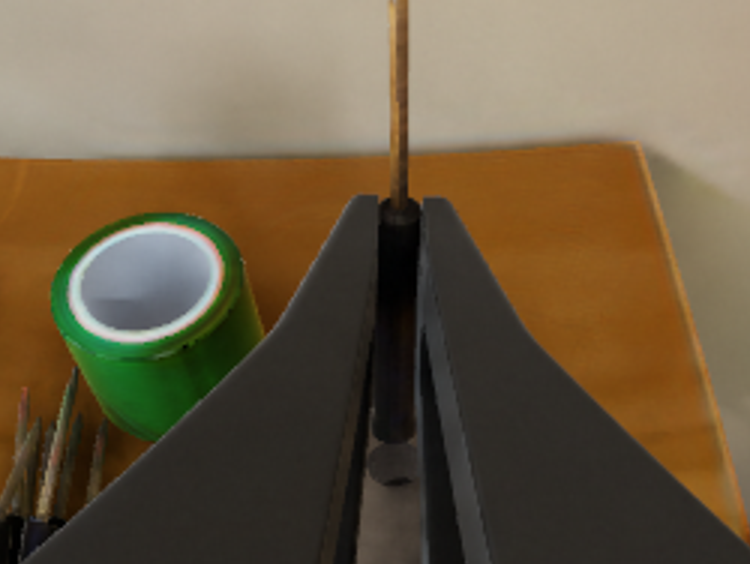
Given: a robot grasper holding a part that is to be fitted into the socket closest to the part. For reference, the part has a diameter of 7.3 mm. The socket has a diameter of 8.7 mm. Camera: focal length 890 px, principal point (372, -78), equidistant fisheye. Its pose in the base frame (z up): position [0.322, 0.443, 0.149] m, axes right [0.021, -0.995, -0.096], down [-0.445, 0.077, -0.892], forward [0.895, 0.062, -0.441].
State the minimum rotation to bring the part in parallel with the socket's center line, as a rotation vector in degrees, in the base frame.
[-5, -5, 0]

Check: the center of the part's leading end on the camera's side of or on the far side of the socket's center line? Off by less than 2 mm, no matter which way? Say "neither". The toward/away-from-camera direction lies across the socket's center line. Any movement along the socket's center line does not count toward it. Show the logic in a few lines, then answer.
Bottom at (393, 428), socket at (394, 463)
Gap along the axis ≈ 7.0 mm
Pushed straight in, it lands at (397, 449)
Its miss has a component of 13.0 px away from the camera
Scale that way ≈ 5.2 px/mm
Offset = 13.0 / 5.2 = 2.5 mm
=> far side

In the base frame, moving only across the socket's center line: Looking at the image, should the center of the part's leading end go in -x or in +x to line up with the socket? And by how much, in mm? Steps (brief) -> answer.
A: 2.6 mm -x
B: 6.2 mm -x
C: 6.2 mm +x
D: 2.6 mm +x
Move right ≈ -0.8 mm, along [0.14, -0.99, 0.00]
Move away from the camera ≈ -2.5 mm, along [0.99, 0.14, 0.00]
x: -0.8 × 0.14 + -2.5 × 0.99 = -2.6 mm
=> A

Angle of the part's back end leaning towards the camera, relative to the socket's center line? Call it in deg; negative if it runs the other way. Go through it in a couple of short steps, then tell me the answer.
If it were straight, the part would be seen about 31° from end-on
It's seen about 35° from end-on
Its back end leans 35 - 31 = 4° away from the camera, so its bottom points towards the camera
=> -4

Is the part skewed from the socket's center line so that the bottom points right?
no

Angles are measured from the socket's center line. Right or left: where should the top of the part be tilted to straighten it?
left

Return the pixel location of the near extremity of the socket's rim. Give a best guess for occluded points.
(398, 486)

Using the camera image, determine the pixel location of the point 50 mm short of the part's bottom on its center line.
(398, 184)

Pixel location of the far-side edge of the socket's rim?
(390, 440)

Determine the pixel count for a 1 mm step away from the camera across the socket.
5.2

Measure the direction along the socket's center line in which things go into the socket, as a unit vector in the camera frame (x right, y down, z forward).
[0.10, 0.89, 0.44]

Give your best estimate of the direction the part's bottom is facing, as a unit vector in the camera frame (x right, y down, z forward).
[0.00, 0.93, 0.37]

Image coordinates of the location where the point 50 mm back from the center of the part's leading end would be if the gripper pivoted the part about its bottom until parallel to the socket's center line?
(359, 207)
